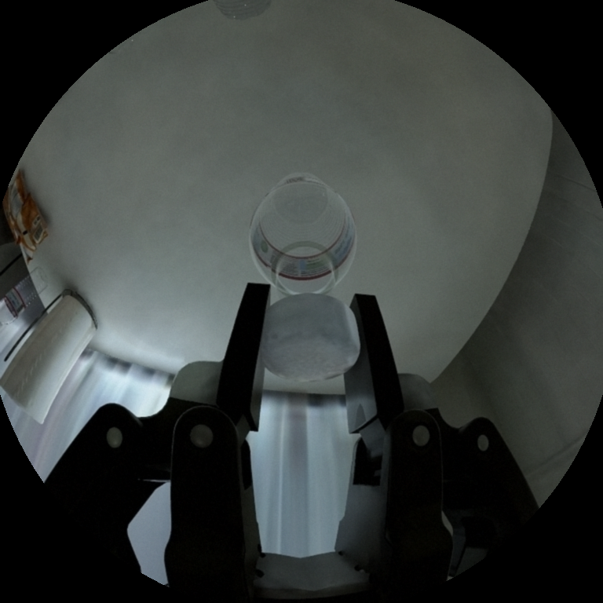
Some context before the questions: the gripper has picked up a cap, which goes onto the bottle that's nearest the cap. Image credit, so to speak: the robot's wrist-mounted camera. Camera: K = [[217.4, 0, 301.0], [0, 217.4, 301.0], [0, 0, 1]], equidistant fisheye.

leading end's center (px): (308, 328)
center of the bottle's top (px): (305, 287)
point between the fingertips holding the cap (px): (308, 308)
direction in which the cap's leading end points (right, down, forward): [0.00, -0.67, 0.74]
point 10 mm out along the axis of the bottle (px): (306, 303)
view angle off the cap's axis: 49°
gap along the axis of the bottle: 20.2 mm
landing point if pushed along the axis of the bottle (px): (306, 290)
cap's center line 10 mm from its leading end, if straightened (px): (309, 354)
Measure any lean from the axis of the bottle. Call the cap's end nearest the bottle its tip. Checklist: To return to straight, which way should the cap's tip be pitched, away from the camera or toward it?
The tip should be pitched 5° away from the camera.
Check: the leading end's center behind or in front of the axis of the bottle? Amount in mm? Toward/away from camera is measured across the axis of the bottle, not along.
behind, 1.6 mm
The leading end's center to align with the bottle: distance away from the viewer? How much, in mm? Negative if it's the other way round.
-1.6
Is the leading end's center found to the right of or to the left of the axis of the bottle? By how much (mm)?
right, 0.3 mm
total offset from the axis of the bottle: 1.6 mm
